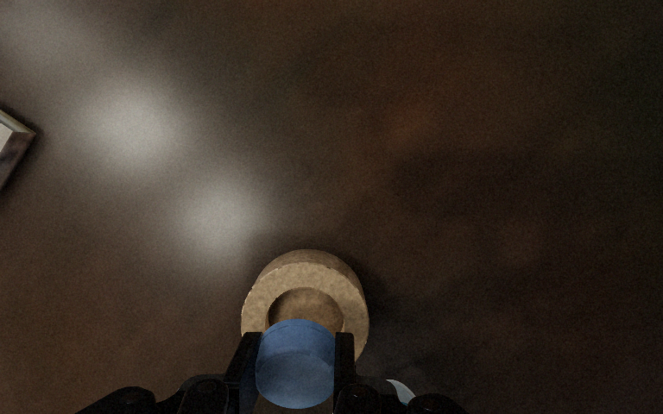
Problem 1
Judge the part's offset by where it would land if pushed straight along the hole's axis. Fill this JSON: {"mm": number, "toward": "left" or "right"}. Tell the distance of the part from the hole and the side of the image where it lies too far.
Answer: {"mm": 1, "toward": "left"}

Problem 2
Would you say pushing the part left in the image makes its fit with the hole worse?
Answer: Yes

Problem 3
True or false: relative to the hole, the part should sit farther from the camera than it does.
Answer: True

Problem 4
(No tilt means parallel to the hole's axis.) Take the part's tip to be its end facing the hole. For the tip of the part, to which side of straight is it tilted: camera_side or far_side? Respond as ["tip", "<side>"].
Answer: ["tip", "camera_side"]
